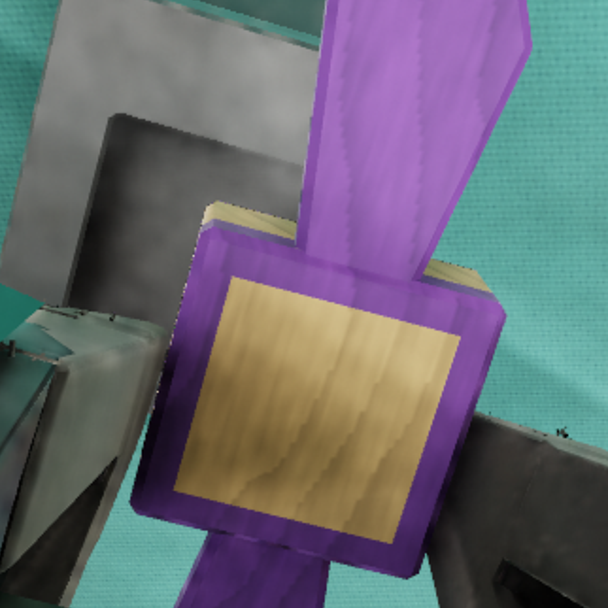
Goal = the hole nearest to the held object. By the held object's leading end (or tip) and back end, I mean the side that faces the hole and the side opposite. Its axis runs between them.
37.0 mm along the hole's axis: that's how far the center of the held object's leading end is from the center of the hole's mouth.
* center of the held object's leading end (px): (308, 365)
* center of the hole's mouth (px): (201, 263)
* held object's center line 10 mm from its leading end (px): (312, 395)
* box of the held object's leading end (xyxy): [139, 196, 483, 520]
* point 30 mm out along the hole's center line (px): (188, 334)
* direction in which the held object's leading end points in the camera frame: [-0.02, -0.28, 0.96]
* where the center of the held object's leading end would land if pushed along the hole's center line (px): (299, 271)

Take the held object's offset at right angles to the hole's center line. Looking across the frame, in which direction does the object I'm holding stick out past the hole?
To the right.

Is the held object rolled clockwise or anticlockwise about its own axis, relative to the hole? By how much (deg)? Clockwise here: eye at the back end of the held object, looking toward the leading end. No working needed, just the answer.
0.9 degrees anticlockwise

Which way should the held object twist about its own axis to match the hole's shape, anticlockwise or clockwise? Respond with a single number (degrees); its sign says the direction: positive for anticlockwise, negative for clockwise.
-0.9
